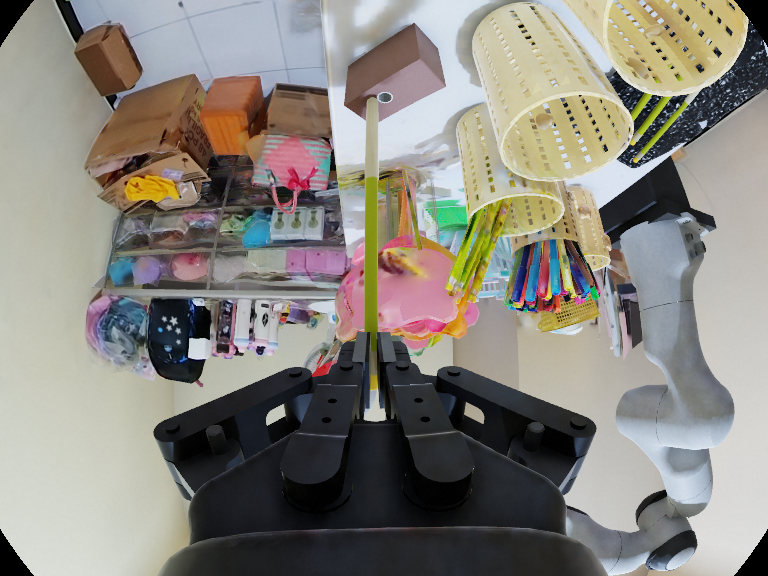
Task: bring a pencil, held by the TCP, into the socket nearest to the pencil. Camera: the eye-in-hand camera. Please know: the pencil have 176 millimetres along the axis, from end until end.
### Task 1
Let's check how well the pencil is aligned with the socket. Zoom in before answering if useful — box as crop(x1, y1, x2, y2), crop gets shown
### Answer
crop(330, 60, 430, 160)
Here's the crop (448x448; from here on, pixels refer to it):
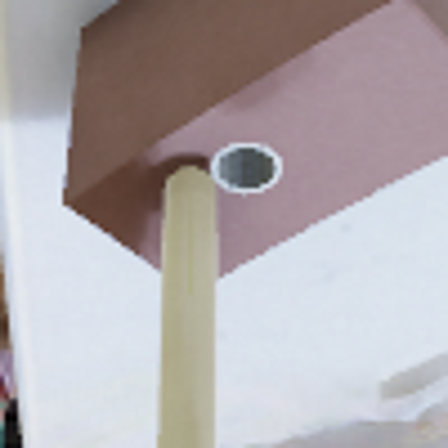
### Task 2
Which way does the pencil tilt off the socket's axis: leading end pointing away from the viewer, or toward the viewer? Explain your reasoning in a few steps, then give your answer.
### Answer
If it were straight, the pencil would be seen about 42° from end-on
It's seen about 46° from end-on
Its rear end leans 46 - 42 = 4° away from the viewer, so its leading end points toward the viewer
=> toward
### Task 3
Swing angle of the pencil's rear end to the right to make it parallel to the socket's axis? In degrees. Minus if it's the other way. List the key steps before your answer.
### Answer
Leading end at (190, 178)
30 mm back along its center line: (188, 331)
If it were straight, that would be at (187, 322)
The difference has a component of 0.6 px to the right
At about 7.41 px/mm, that's 0.6 / 7.41 = 0.1 mm
Its rear end leans asin(0.1 / 30) = 0° that way
=> 0
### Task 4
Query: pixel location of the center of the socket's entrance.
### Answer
(246, 168)
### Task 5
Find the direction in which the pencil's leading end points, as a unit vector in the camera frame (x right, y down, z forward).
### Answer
[-0.01, -0.99, 0.17]
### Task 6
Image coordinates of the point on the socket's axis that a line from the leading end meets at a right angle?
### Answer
(246, 180)
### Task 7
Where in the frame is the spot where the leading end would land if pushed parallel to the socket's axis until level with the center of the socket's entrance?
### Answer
(191, 166)
